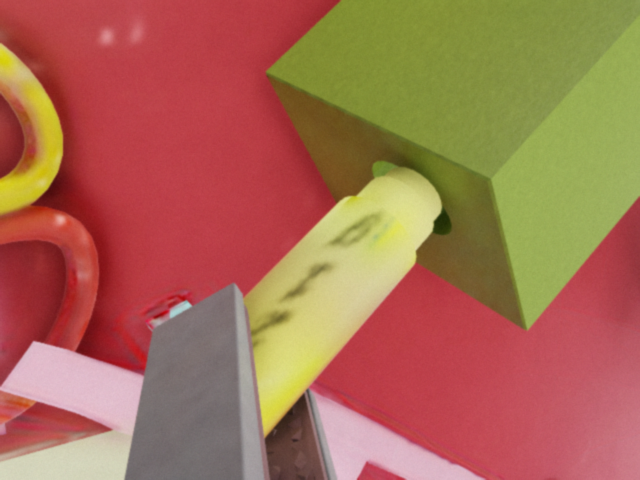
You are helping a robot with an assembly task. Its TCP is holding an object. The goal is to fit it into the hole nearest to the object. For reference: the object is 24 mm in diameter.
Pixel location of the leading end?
x=413, y=193

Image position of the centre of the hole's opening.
x=410, y=198

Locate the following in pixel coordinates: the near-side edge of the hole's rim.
x=424, y=184

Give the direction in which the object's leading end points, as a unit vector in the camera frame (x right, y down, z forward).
[0.63, -0.64, 0.44]

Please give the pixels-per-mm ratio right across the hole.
3.7

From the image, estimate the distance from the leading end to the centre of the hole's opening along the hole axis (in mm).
2.3 mm

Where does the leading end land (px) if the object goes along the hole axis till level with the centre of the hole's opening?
x=419, y=187

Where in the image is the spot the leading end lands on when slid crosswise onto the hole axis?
x=405, y=204

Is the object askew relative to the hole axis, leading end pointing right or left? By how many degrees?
0°

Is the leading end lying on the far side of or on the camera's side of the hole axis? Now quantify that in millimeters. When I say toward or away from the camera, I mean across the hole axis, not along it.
Camera's side, 10.3 mm

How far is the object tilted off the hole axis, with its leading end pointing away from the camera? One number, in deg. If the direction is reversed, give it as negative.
14

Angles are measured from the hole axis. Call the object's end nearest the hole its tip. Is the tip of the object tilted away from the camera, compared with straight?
Yes
